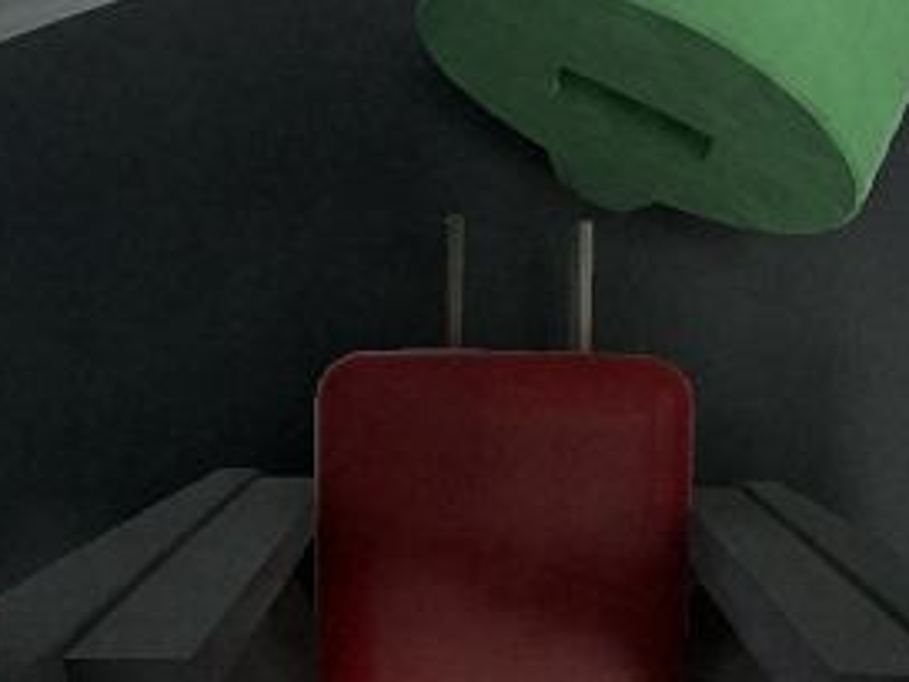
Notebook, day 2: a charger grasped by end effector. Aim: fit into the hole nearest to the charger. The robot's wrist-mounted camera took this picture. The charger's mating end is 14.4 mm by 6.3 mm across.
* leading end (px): [517, 221]
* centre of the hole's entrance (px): [633, 115]
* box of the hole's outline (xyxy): [552, 64, 720, 164]
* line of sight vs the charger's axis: 75.8°
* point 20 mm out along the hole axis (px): [542, 297]
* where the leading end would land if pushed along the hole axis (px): [567, 125]
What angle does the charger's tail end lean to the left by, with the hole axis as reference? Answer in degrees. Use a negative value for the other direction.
-24.5
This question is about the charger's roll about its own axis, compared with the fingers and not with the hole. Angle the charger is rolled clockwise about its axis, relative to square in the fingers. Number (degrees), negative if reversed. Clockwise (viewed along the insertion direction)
2.6
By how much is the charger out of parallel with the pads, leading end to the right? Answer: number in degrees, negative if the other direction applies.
-0.8
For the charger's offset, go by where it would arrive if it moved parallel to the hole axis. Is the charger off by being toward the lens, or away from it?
Away from the lens, 10.7 mm.
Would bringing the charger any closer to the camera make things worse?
No
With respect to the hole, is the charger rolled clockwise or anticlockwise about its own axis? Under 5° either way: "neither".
neither
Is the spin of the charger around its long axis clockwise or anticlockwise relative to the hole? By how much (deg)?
1.5° clockwise
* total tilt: 24.6°
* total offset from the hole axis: 11.9 mm
